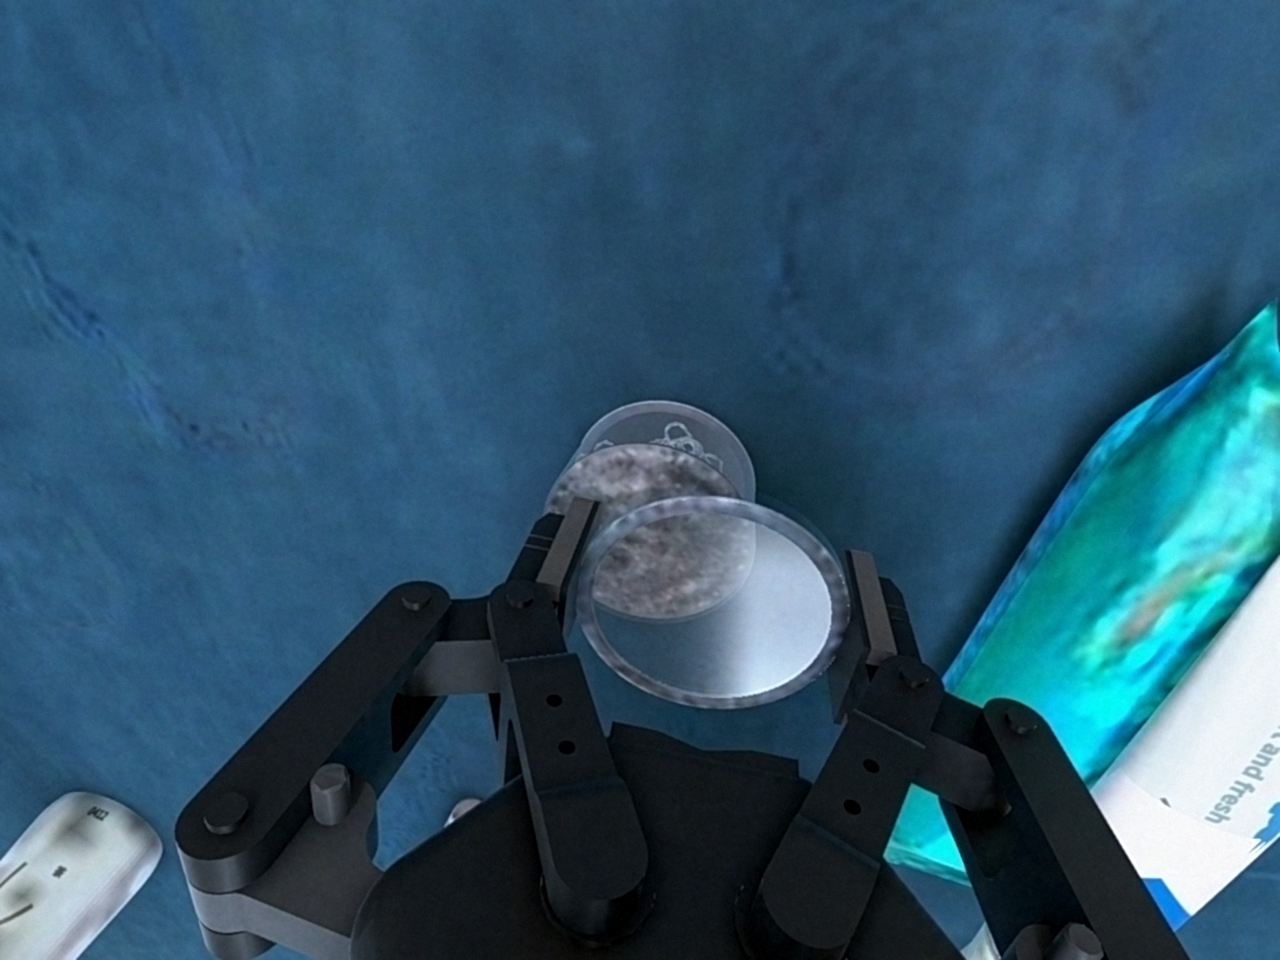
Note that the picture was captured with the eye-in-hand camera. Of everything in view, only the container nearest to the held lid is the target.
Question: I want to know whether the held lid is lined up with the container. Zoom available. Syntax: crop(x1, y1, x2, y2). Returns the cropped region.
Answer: crop(370, 280, 990, 900)
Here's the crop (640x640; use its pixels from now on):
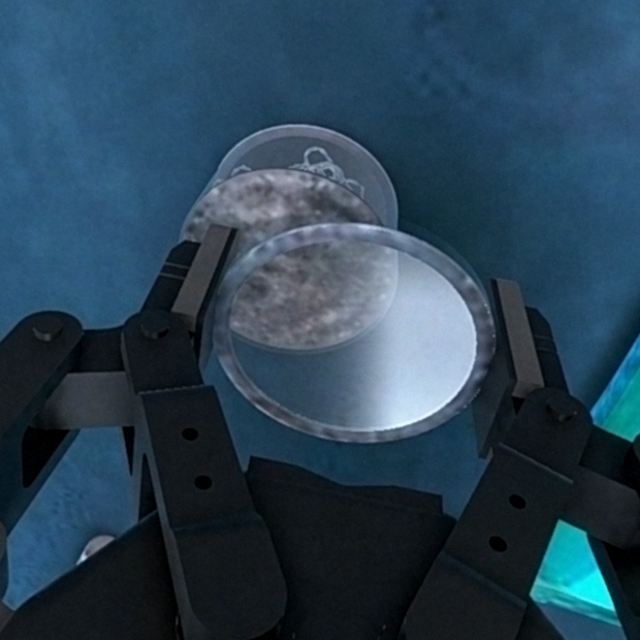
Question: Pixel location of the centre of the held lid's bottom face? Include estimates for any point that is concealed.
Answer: (351, 325)
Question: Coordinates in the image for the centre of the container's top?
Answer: (286, 265)
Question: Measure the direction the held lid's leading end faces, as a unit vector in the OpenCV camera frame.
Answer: [0.15, -0.51, 0.84]
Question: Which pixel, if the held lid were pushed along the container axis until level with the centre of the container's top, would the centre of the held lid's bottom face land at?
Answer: (362, 250)
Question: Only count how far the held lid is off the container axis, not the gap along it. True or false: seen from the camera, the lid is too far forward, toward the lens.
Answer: True
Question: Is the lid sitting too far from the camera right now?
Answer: No
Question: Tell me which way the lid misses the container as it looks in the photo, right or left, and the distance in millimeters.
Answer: Right, 18 millimeters
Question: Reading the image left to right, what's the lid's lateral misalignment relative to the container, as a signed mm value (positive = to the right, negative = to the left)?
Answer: +18 mm
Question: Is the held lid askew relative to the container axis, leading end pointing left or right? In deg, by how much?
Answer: 1.5° left
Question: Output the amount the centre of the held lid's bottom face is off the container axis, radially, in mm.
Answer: 21
